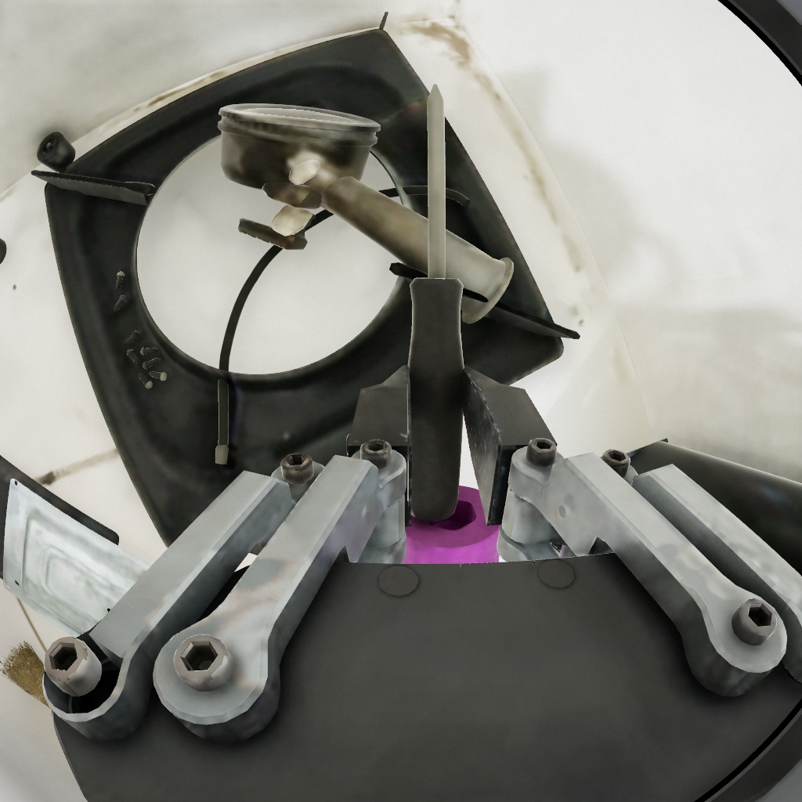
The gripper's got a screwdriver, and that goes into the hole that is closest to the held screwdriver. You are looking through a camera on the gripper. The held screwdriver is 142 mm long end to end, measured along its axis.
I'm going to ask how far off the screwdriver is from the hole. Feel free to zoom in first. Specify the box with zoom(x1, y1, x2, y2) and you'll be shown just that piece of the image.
zoom(310, 330, 540, 560)
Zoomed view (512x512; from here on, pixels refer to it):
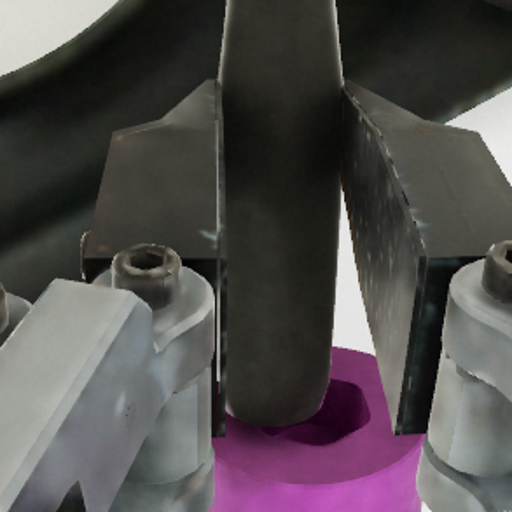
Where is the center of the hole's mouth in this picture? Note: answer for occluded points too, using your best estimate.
[312, 408]
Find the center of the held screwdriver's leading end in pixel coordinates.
[270, 405]
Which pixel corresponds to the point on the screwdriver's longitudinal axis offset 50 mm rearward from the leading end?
[279, 102]
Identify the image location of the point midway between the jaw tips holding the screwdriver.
[276, 96]
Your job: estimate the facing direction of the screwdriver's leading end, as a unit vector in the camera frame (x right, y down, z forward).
[0.00, 0.95, 0.31]
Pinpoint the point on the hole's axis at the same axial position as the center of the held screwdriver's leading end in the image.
[312, 402]
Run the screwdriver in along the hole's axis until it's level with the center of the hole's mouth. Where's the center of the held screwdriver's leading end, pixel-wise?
[271, 411]
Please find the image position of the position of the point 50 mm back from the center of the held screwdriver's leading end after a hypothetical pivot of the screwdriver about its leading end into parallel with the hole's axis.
[259, 108]
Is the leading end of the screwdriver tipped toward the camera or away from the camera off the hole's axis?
Toward
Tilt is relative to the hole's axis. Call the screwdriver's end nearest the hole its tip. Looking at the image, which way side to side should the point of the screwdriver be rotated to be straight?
Right
